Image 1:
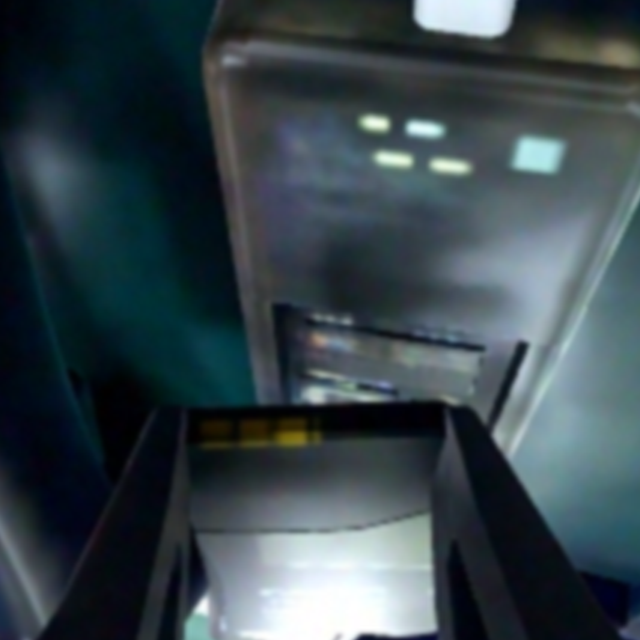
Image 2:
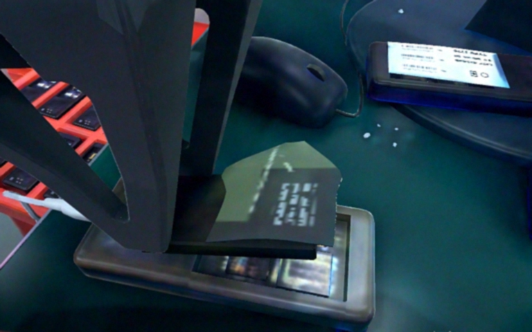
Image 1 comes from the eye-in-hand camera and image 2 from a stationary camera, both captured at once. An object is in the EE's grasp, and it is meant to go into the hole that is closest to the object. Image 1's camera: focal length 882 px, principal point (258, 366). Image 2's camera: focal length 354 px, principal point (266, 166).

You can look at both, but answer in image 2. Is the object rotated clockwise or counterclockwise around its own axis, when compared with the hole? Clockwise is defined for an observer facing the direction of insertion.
counterclockwise
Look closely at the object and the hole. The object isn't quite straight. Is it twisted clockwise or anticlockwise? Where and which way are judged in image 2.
anticlockwise
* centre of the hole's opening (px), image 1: (386, 404)
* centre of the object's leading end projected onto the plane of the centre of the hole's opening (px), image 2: (240, 252)
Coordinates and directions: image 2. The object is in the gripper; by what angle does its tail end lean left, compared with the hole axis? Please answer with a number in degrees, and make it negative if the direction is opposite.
8.6
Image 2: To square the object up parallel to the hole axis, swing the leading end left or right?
left
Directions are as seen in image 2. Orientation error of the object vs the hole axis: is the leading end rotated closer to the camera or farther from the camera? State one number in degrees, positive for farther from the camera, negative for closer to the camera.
-14.3
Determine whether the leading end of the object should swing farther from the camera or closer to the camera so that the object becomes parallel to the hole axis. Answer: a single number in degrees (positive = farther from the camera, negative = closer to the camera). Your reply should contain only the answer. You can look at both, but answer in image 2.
14.3
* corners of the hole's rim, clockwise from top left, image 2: (219, 192), (351, 214), (347, 303), (190, 271)
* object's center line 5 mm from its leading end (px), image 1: (316, 540)
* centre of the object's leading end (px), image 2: (237, 216)
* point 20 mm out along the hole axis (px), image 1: (366, 518)
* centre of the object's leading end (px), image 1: (315, 509)
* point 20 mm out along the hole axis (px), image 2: (278, 212)
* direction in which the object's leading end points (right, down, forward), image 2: [0.14, 0.82, 0.56]
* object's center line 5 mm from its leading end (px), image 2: (234, 205)
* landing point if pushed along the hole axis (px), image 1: (344, 364)
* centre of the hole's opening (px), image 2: (276, 241)
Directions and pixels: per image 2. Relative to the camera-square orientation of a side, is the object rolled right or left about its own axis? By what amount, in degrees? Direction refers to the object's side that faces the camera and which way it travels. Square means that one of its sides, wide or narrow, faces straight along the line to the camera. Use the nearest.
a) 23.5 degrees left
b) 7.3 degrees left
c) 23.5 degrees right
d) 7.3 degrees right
a
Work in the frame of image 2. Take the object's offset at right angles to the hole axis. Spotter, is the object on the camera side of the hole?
Yes
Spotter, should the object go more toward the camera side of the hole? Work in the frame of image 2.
No
